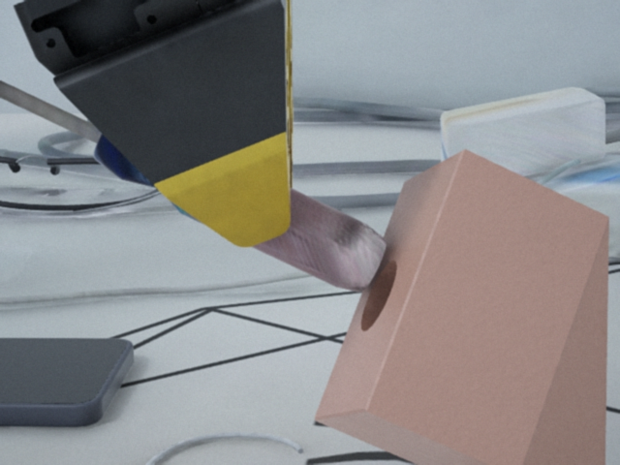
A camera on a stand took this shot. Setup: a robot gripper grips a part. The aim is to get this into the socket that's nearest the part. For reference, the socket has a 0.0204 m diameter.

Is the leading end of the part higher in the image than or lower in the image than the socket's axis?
Higher
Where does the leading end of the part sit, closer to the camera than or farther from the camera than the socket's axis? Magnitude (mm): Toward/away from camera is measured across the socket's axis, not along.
13.0 mm farther
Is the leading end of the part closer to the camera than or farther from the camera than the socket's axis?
Farther
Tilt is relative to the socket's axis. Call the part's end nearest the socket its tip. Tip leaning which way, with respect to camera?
Toward the camera.
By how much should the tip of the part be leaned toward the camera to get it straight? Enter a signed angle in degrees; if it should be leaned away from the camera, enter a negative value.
-7°
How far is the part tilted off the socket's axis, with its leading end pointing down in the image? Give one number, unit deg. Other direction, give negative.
1
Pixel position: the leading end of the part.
(378, 268)
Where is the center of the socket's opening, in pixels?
(378, 295)
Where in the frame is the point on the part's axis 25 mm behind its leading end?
(295, 228)
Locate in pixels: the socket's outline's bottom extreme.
(362, 331)
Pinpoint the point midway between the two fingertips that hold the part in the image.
(267, 232)
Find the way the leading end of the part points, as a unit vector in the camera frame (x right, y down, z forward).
[0.90, 0.43, 0.07]
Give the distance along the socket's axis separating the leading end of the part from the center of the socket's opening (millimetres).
0.1
